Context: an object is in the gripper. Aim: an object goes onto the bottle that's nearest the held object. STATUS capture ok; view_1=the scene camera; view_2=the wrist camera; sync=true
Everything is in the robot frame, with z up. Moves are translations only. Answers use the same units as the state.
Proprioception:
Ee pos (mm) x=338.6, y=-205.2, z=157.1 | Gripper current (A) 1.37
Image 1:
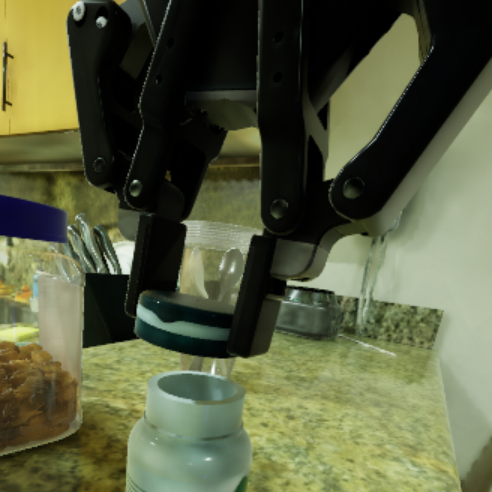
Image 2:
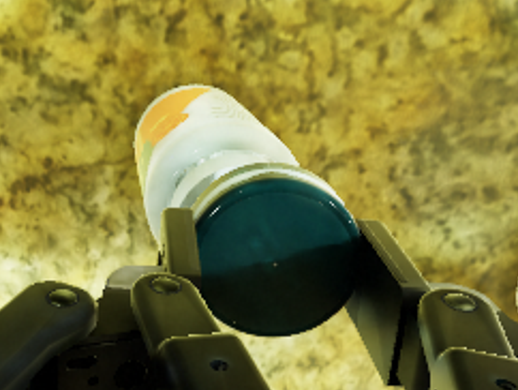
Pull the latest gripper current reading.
1.37 A

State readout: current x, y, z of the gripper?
x=338.6, y=-205.2, z=157.1
